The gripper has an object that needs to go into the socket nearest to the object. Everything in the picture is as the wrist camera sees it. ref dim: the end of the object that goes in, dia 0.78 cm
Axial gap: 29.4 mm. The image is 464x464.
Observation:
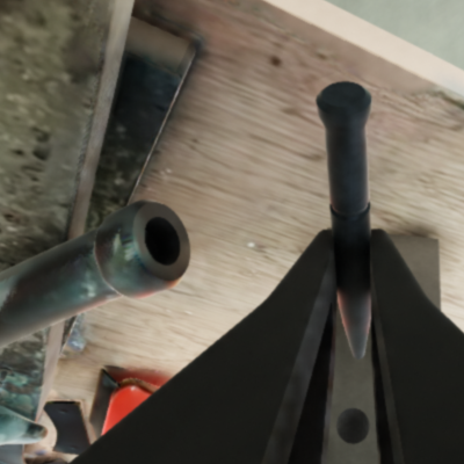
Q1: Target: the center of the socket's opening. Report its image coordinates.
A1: (352, 425)

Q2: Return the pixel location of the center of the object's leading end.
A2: (358, 353)

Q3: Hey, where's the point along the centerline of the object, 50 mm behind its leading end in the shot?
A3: (350, 213)

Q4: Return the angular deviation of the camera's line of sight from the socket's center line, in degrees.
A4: 23°

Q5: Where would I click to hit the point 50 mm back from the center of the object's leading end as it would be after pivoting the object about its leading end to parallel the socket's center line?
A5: (368, 213)

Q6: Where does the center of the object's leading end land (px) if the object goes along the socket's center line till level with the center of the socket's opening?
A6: (354, 410)

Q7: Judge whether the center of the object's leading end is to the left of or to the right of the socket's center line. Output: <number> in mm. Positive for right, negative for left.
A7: 0.1

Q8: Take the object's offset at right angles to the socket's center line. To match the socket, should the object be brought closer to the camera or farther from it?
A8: Closer

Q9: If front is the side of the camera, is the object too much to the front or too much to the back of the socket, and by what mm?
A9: Too much to the back, 4.0 mm.

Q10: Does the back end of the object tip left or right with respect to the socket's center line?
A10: Left

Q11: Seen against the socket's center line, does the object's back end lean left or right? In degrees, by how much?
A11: Left, 4°
